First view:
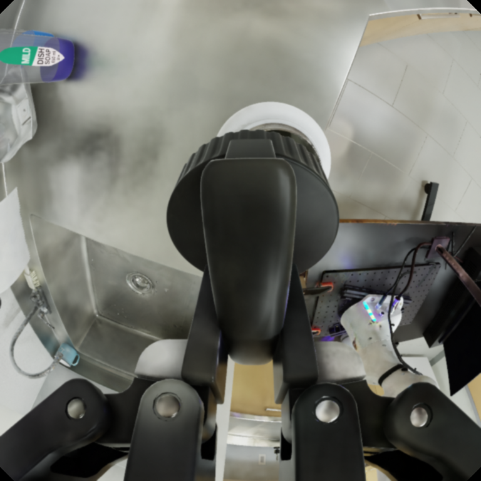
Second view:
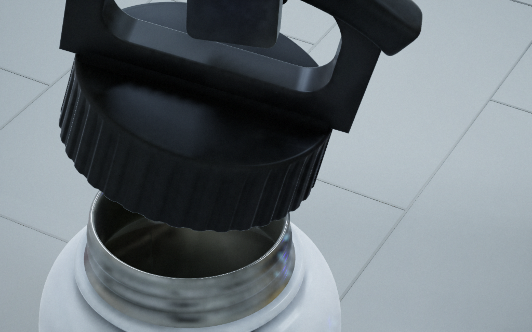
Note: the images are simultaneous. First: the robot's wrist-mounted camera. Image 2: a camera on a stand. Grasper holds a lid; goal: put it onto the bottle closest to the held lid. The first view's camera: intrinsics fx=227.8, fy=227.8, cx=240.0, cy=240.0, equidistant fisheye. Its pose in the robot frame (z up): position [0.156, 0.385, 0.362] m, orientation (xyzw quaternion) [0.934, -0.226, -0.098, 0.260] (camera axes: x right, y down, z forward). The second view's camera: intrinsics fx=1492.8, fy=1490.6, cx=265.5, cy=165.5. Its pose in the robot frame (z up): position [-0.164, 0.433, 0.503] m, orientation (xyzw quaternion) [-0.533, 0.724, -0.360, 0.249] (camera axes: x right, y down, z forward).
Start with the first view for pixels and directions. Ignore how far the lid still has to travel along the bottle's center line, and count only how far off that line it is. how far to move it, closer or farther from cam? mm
closer, 1 mm

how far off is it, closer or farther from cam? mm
farther, 1 mm

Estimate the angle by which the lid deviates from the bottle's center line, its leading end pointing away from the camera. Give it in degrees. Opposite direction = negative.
-13

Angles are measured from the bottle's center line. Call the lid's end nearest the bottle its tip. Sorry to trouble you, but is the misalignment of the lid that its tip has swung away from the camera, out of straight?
No
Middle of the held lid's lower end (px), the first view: (252, 202)
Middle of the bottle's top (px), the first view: (275, 175)
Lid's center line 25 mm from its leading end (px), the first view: (252, 241)
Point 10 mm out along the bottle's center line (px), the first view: (277, 180)
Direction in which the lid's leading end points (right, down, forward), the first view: [0.05, -0.71, 0.71]
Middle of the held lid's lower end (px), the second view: (189, 142)
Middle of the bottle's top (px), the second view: (189, 213)
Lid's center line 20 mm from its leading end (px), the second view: (206, 82)
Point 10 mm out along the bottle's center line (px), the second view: (189, 185)
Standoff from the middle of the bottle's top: 35 mm
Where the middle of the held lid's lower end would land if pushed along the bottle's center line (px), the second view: (190, 244)
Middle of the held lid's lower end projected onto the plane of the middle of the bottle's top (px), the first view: (253, 179)
